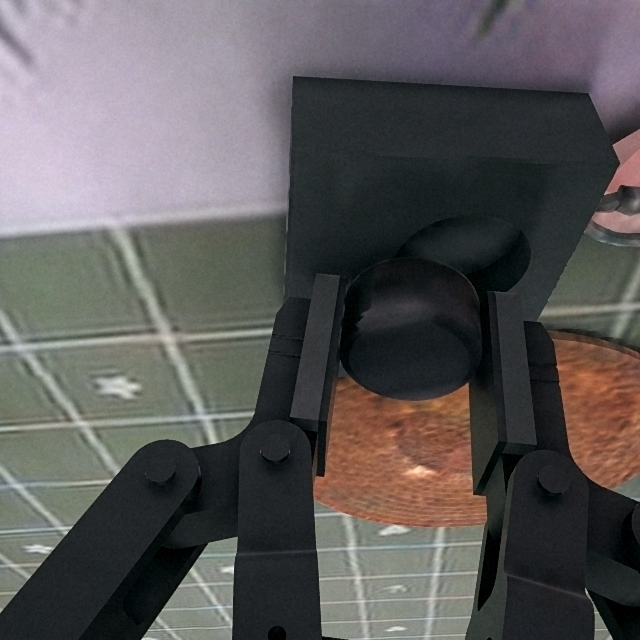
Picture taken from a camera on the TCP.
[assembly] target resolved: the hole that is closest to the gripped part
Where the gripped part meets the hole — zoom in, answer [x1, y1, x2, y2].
[180, 90, 540, 450]
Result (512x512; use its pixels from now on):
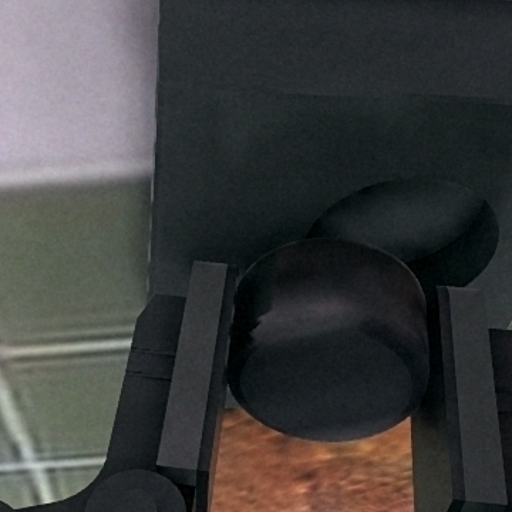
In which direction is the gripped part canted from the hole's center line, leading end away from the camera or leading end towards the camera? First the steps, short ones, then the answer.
If it were straight, the gripped part would be seen about 51° from end-on
It's seen about 45° from end-on
Its rear end leans 51 - 45 = 6° towards the camera, so its leading end points away from the camera
Answer: Away
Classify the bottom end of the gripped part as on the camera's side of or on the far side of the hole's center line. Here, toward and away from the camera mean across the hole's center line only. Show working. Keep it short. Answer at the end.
Leading end at (329, 301), hole at (399, 250)
Gap along the axis ≈ 7.3 mm
Pushed straight in, it lands at (324, 267)
Its miss has a component of 4.8 px away from the camera
Scale that way ≈ 4.11 px/mm
Offset = 4.8 / 4.11 = 1.2 mm
Answer: Far side
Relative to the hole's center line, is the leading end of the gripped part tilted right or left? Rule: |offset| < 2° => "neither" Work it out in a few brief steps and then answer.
Leading end at (329, 301)
10 mm back along its center line: (326, 348)
If it were straight, that would be at (335, 352)
The difference has a component of 7.9 px left
At about 6.65 px/mm, that's 7.9 / 6.65 = 1.2 mm
Its rear end leans asin(1.2 / 10) = 7° that way, so its leading end points right
Answer: Right
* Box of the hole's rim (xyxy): [302, 177, 499, 311]
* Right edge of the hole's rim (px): (499, 232)
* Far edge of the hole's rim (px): (406, 309)
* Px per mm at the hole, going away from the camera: 4.2
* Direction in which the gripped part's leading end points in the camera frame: [0.13, -0.73, 0.67]
